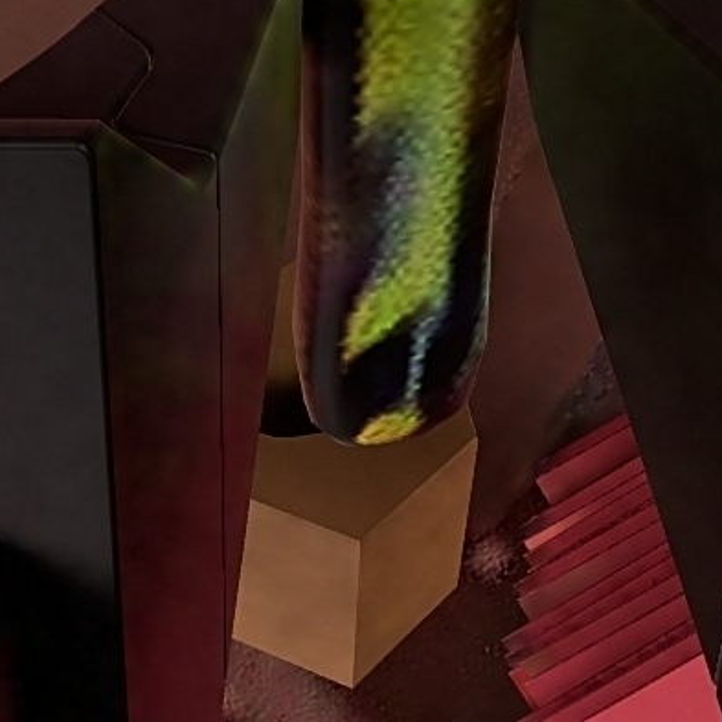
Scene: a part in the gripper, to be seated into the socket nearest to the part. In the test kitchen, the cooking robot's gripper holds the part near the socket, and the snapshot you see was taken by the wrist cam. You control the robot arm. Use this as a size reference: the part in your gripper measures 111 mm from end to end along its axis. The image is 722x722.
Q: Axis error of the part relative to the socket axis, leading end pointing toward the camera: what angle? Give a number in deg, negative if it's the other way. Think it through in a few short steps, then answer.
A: Leading end at [383, 423]
50 mm back along its center line: [406, 74]
If it were straight, that would be at [404, 102]
The difference has a component of 29.3 px away from the camera
At about 8.66 px/mm, that's 29.3 / 8.66 = 3.4 mm
Its back end leans asin(3.4 / 50) = 4° that way, so its leading end points toward the camera
So: 4
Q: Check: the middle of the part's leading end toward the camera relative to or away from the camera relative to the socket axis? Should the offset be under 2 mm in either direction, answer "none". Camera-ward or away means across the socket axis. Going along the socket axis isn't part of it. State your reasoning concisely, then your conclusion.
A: Leading end at [383, 423], socket at [327, 384]
Gap along the axis ≈ 16.8 mm
Pushed straight in, it lands at [377, 503]
Its miss has a component of 114.4 px toward the camera
Scale that way ≈ 8.21 px/mm
Offset = 114.4 / 8.21 = 13.9 mm
So: Toward
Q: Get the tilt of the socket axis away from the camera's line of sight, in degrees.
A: 31°
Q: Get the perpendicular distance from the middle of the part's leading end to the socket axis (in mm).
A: 15.4 mm
